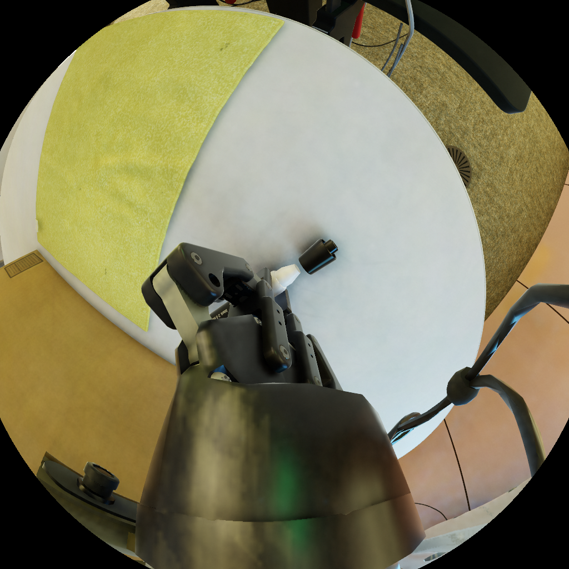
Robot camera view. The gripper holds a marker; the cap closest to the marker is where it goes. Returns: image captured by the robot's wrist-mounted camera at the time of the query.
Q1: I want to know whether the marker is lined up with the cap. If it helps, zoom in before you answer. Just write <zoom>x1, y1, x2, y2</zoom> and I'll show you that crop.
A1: <zoom>250, 230, 350, 330</zoom>
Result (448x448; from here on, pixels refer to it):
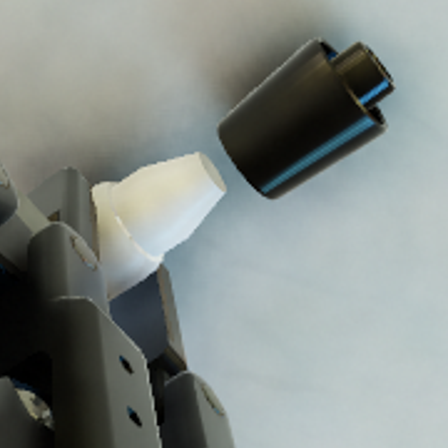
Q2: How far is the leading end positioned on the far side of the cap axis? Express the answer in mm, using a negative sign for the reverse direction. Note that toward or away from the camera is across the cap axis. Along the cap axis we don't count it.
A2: -2
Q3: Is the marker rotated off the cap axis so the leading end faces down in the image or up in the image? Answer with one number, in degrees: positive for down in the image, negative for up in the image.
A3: 4
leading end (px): (212, 172)
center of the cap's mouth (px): (247, 161)
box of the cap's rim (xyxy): [219, 126, 273, 197]
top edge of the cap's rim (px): (221, 127)
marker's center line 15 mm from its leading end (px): (141, 217)
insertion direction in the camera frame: [0.75, -0.55, -0.37]
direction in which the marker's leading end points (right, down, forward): [0.81, -0.51, -0.30]
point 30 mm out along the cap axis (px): (117, 258)
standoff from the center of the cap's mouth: 5 mm
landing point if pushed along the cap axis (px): (237, 153)
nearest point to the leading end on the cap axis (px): (222, 180)
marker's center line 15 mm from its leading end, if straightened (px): (146, 221)
